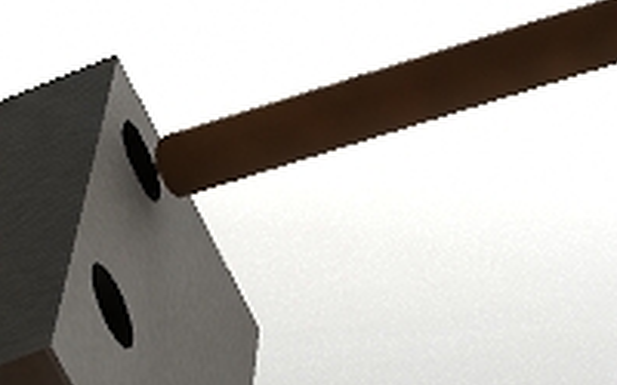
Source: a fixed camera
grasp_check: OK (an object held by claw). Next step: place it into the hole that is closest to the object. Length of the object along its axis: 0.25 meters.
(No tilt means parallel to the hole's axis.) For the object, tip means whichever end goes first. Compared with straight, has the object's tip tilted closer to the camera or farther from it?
Farther from the camera.
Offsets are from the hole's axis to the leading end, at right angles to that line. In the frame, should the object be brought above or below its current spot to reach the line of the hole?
Above
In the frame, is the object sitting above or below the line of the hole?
Below
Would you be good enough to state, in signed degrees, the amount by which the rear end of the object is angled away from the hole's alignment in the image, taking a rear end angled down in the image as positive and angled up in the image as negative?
+3.9°
